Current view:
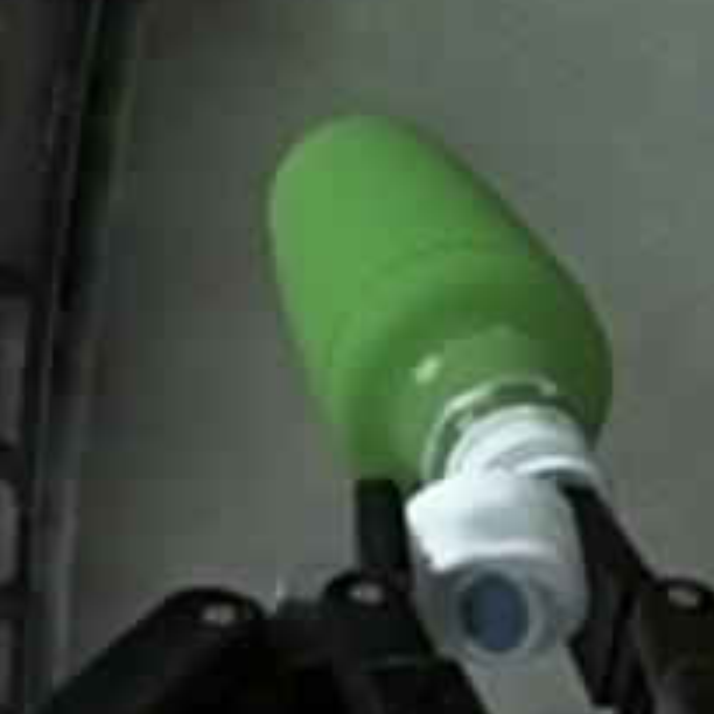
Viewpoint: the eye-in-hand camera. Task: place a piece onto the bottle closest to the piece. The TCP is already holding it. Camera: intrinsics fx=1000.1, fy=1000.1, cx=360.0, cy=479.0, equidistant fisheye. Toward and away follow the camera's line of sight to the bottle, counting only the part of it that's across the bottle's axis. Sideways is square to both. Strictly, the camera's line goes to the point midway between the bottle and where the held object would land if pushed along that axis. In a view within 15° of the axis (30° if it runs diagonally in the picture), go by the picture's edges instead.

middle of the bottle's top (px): x=550, y=529
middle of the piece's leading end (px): x=483, y=534
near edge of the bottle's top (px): x=523, y=476
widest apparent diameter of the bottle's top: 146 px
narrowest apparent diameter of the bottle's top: 111 px
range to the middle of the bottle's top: 17.6 cm
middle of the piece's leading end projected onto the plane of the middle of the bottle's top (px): x=473, y=512
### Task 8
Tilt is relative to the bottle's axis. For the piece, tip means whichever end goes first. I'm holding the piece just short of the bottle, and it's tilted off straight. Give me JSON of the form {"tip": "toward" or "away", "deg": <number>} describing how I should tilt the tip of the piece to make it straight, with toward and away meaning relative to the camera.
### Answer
{"tip": "away", "deg": 7}
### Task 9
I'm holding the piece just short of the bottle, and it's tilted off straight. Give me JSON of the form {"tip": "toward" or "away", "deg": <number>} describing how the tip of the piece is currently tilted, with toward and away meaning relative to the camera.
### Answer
{"tip": "toward", "deg": 7}
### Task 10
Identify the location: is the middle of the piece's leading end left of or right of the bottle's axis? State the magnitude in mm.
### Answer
left, 10 mm
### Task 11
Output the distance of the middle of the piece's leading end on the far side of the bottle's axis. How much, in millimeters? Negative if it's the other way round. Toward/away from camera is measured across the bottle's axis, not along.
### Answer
-11
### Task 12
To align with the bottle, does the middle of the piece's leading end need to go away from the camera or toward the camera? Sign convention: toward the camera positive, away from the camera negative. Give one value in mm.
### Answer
-11
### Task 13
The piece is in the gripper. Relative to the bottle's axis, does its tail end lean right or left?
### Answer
left
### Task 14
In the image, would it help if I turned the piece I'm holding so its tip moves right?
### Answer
No
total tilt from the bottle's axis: 14°
